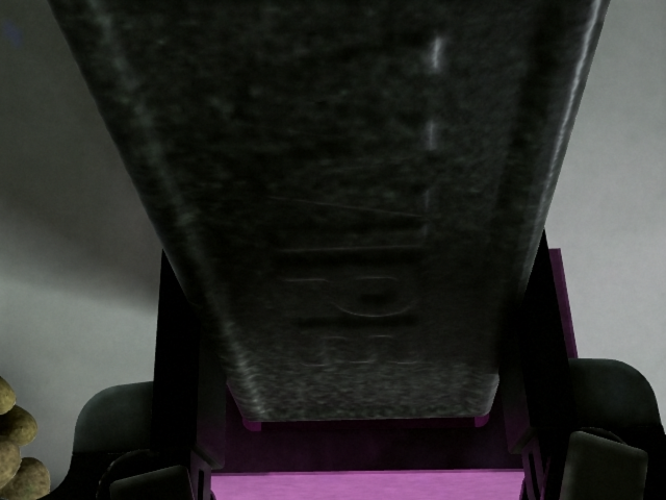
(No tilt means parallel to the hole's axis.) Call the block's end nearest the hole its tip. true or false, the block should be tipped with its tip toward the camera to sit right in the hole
false
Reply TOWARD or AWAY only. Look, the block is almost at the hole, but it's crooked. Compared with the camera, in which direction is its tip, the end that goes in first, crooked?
TOWARD
